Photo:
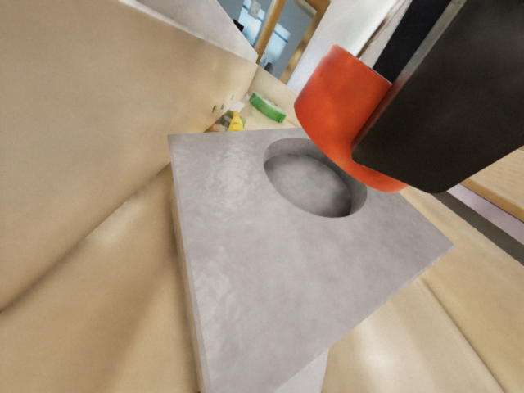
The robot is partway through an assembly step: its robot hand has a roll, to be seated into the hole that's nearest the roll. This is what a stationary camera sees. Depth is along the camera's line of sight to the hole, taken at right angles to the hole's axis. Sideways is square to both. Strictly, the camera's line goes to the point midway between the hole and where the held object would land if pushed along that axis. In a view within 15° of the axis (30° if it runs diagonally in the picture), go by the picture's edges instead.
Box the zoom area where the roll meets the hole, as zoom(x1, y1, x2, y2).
zoom(210, 10, 460, 260)
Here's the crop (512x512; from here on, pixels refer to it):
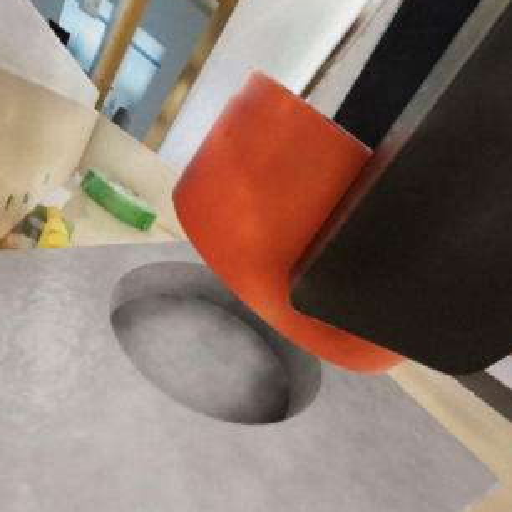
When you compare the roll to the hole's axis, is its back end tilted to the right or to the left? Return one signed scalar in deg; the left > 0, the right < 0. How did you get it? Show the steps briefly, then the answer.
Leading end at (281, 266)
10 mm back along its center line: (328, 220)
If it were straight, that would be at (317, 215)
The difference has a component of 11.9 px to the right
At about 6.04 px/mm, that's 11.9 / 6.04 = 2.0 mm
Its back end leans asin(2.0 / 10) = 12° that way, so its leading end points to the left
So: -12
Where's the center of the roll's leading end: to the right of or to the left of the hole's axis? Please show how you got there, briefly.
Leading end at (281, 266), hole at (215, 326)
Gap along the axis ≈ 18.0 mm
Pushed straight in, it lands at (235, 331)
Its miss has a component of 18.9 px to the right
Scale that way ≈ 4.23 px/mm
Offset = 18.9 / 4.23 = 4.5 mm
So: right
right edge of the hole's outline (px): (321, 388)
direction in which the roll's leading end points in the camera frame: [-0.42, 0.55, 0.73]
